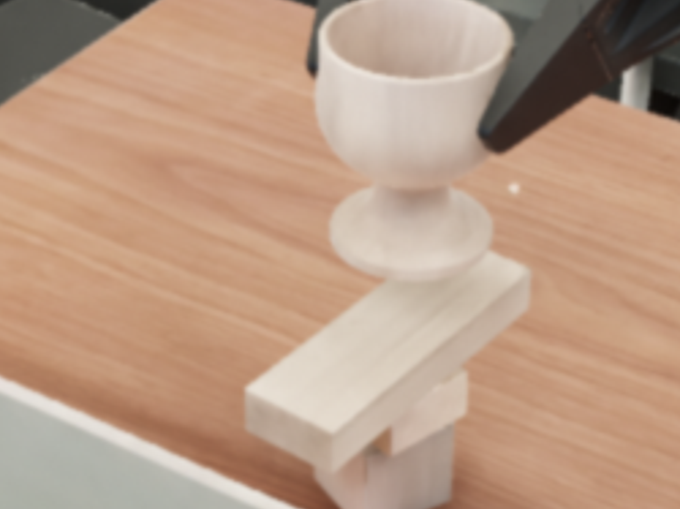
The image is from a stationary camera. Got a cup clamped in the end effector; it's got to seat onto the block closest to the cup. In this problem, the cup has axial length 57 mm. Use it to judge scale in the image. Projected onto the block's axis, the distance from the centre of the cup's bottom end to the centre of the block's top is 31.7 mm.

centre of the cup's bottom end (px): (411, 237)
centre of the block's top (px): (393, 325)
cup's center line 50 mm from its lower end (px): (415, 61)
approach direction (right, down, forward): [-0.01, 0.77, 0.64]
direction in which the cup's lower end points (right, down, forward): [-0.01, 0.78, 0.62]
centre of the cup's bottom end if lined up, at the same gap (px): (394, 226)
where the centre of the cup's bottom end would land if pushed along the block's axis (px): (408, 335)
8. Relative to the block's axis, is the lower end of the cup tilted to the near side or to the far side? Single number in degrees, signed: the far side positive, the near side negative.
-1
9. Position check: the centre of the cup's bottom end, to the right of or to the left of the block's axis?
right
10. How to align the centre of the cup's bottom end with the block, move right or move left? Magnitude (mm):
left, 4 mm
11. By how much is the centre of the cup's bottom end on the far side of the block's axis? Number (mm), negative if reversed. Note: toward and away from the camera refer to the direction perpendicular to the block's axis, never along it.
-4
